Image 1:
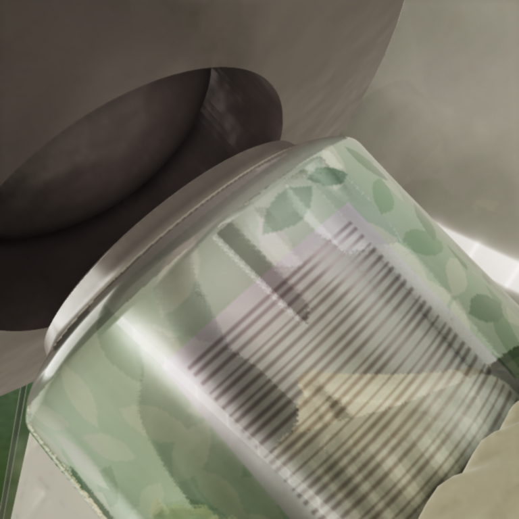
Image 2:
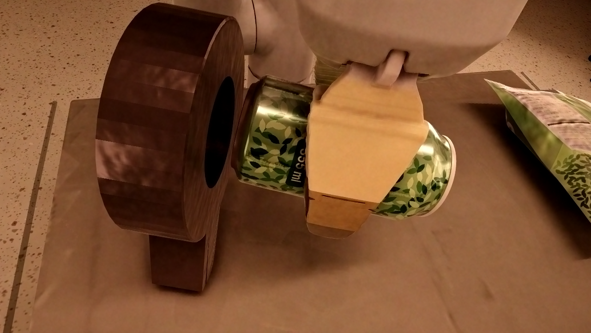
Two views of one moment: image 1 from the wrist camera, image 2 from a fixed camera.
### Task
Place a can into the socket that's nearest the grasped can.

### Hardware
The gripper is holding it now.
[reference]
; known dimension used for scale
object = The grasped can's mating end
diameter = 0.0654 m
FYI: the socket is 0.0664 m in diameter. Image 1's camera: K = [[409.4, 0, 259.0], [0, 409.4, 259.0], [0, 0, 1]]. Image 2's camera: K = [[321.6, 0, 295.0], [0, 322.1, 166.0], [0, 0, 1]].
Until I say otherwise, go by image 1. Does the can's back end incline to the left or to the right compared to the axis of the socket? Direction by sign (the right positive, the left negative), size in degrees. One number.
3
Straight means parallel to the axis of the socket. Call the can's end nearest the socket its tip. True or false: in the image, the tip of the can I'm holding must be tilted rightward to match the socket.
True
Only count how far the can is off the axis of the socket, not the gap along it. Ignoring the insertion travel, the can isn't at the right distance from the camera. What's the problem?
It's too close to the camera.
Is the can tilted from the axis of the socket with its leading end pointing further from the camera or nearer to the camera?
nearer
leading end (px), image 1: [182, 250]
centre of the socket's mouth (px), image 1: [151, 219]
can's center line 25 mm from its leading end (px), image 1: [280, 361]
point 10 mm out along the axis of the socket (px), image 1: [182, 258]
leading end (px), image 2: [241, 125]
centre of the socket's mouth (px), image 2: [221, 133]
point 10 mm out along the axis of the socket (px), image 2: [238, 136]
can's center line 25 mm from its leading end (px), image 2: [282, 136]
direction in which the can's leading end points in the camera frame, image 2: [-0.96, -0.25, -0.11]
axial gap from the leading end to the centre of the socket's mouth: 11.0 mm
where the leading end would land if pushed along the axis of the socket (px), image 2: [223, 122]
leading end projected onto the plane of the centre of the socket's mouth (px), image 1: [144, 204]
